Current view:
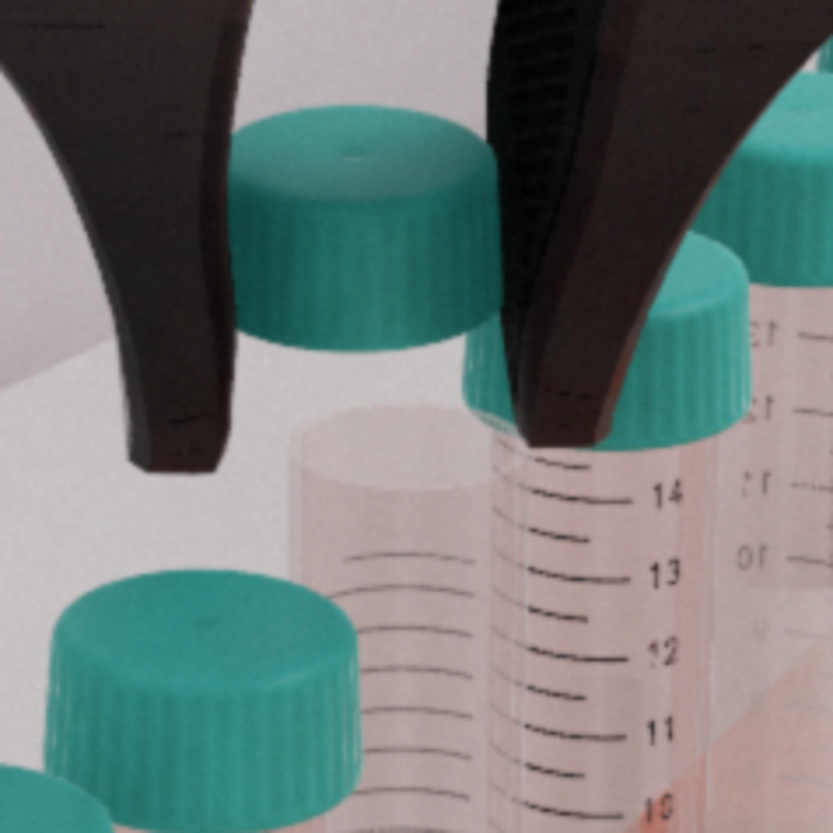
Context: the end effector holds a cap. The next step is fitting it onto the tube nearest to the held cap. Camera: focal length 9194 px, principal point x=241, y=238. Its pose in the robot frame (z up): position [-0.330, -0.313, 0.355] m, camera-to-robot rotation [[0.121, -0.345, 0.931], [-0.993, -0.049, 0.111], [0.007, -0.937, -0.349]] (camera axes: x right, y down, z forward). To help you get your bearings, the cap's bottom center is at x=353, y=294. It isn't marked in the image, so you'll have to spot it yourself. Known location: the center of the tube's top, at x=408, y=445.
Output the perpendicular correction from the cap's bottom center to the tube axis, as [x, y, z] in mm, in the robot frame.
[-6.9, -4.7, 0.0]

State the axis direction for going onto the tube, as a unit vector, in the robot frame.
[0.00, 0.00, -1.00]

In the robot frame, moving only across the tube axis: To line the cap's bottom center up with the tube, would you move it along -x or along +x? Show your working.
Move right ≈ 4.0 mm, along [0.10, -0.99, 0.00]
Move farther from the camera ≈ -7.4 mm, along [0.99, 0.10, 0.00]
x: 4.0 × 0.1 + -7.4 × 0.99 = -6.9 mm
Final answer: -x

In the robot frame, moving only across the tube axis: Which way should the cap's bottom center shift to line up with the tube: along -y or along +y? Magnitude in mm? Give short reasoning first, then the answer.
Move right ≈ 4.0 mm, along [0.10, -0.99, 0.00]
Move farther from the camera ≈ -7.4 mm, along [0.99, 0.10, 0.00]
y: 4.0 × -0.99 + -7.4 × 0.1 = -4.7 mm
Final answer: -y, 4.7 mm

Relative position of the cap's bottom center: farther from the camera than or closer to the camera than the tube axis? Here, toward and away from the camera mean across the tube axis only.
Farther

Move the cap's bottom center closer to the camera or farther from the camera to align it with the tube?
Closer

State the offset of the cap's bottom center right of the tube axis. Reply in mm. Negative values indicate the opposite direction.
-4.0

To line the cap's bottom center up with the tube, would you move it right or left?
Right

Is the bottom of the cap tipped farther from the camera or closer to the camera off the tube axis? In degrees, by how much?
Farther, 2 deg

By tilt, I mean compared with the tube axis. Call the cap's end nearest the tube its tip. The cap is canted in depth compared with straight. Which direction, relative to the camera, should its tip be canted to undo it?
Toward the camera
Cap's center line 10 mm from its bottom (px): x=353, y=161
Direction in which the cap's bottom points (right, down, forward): [0.00, 0.92, 0.38]

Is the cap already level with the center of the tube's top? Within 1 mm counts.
No
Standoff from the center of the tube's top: 8.3 mm
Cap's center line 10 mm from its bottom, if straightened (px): x=355, y=160
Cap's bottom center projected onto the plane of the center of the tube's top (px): x=352, y=405
